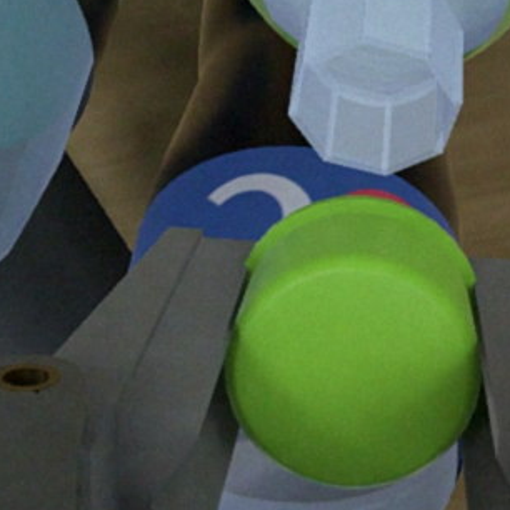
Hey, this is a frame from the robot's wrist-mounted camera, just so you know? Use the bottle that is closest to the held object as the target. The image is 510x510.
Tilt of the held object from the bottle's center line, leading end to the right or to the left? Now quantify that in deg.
0°
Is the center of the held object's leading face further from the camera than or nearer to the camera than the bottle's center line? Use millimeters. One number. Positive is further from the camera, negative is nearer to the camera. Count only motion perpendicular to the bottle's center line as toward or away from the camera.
2
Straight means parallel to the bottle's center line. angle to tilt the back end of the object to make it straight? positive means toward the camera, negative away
-28°
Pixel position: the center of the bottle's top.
(374, 109)
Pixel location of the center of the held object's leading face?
(357, 316)
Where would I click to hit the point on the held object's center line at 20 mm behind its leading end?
(353, 371)
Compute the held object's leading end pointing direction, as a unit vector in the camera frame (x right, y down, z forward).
[-0.03, -0.34, 0.94]
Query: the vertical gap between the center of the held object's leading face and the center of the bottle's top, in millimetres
42 mm
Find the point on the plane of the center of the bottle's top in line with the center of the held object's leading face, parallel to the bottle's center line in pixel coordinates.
(372, 117)
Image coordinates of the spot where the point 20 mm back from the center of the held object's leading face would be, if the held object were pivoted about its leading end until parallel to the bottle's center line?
(348, 436)
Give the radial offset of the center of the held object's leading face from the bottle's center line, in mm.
2 mm
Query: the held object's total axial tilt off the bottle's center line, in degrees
28°
